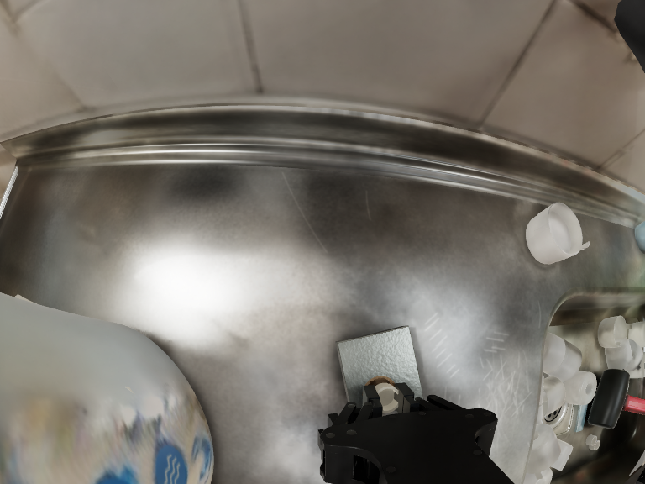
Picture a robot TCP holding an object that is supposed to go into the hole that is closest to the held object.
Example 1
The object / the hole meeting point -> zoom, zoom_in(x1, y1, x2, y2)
zoom_in(330, 340, 430, 440)
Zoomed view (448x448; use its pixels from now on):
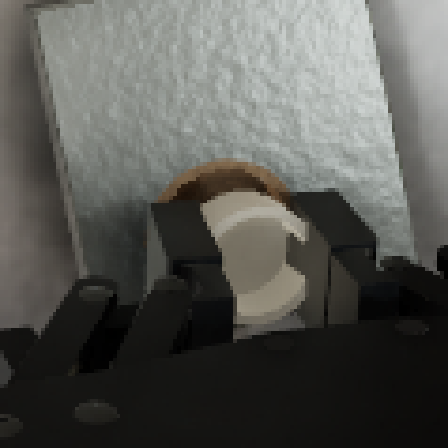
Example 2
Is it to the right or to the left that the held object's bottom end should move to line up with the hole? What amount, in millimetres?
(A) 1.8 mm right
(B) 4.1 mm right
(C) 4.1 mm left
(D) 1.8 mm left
D
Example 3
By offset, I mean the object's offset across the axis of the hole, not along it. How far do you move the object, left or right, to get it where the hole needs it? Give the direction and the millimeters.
1.8 mm left
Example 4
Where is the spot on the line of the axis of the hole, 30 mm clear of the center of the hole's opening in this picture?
[271, 277]
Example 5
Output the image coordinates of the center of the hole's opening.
[223, 234]
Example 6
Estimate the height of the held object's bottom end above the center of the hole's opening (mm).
1.2 mm
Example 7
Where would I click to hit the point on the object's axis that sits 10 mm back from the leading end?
[251, 260]
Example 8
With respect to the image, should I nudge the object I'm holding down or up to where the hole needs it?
up
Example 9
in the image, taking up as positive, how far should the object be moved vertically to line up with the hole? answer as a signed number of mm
+1.8 mm
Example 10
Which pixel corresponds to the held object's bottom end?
[236, 245]
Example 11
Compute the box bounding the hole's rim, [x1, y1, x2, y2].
[156, 169, 290, 298]
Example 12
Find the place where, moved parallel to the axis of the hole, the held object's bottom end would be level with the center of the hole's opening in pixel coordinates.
[235, 244]
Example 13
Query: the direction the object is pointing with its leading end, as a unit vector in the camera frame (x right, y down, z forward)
[-0.02, 0.30, 0.95]
